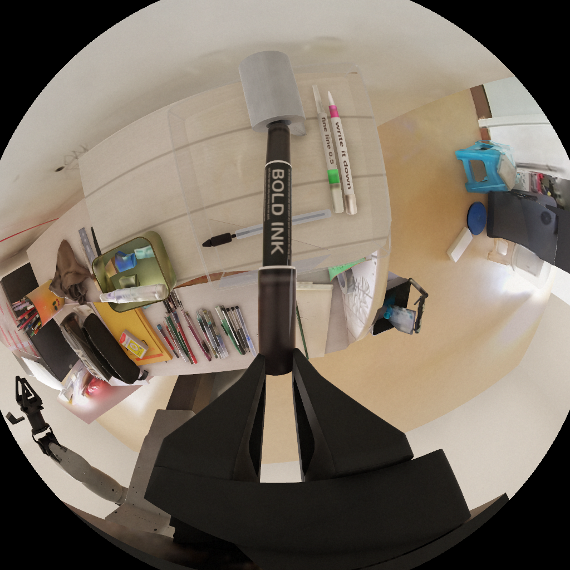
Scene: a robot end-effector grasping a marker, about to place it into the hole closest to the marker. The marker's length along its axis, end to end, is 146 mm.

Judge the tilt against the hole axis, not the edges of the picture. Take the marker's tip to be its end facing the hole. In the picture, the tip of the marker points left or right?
right
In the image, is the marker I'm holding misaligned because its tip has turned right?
Yes
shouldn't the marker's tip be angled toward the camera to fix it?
yes
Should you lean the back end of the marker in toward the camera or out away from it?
away
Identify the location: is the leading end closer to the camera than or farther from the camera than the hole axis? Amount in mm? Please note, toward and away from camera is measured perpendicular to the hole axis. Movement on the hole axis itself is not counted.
Can't tell exactly from this view: probably between 13.0 mm closer and 2.0 mm closer. I'd look again from closer, or from another side.
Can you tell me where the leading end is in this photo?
[279, 128]
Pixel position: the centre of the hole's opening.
[278, 124]
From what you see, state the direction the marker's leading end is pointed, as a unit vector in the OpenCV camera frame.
[0.00, -1.00, 0.02]
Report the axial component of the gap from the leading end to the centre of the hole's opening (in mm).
4.6
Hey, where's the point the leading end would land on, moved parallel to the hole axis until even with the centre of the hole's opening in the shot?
[278, 122]
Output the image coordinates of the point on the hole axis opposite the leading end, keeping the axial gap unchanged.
[280, 130]
